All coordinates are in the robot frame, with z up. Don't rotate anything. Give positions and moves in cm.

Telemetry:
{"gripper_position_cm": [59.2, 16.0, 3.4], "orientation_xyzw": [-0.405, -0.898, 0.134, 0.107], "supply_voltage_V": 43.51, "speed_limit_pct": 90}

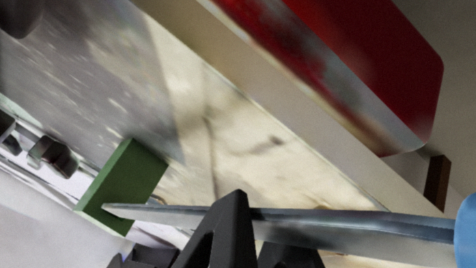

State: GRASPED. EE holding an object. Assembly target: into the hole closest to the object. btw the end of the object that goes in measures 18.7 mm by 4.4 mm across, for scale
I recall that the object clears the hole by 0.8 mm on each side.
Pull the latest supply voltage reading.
43.51 V

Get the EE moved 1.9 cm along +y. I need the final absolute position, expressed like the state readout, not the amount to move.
[59.2, 17.9, 3.4]
